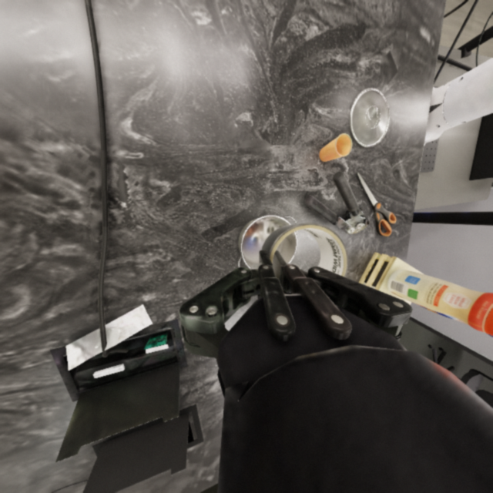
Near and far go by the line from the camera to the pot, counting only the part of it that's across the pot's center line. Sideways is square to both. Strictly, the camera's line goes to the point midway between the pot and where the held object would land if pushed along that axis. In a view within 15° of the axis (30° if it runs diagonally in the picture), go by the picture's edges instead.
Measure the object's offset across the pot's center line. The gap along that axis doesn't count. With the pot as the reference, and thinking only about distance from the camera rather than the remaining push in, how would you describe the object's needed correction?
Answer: Further from the camera

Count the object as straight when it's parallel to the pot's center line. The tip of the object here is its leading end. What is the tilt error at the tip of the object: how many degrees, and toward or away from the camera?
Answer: 14° away from the camera
